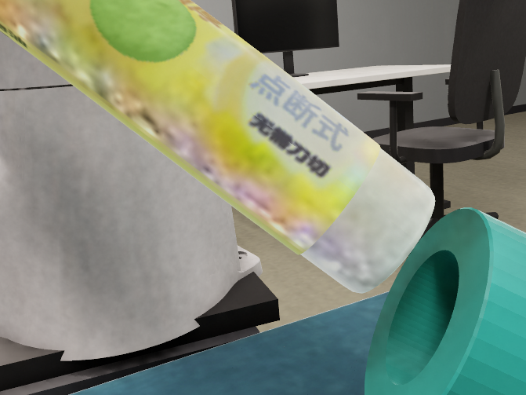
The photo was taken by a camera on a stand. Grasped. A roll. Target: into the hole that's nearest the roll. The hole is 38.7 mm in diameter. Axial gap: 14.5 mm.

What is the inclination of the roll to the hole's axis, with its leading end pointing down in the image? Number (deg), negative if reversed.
12
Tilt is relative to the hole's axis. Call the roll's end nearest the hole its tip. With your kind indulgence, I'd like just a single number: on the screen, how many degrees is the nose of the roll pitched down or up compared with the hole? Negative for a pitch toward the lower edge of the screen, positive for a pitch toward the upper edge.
-12°
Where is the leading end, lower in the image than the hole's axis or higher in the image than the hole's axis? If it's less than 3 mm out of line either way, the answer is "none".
Higher
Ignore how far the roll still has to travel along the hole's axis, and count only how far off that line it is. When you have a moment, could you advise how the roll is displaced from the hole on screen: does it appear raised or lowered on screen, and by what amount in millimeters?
Raised, 15 mm
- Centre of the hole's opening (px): (419, 314)
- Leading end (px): (395, 242)
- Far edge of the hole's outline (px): (398, 301)
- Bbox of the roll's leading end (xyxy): [355, 192, 437, 295]
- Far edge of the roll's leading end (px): (378, 238)
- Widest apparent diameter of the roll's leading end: 127 px
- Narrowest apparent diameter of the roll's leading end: 36 px
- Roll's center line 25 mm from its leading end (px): (322, 188)
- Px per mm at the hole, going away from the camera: 1.4
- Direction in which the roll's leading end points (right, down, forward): [0.80, 0.60, 0.03]
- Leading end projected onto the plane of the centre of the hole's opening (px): (441, 264)
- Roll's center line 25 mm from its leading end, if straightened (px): (313, 204)
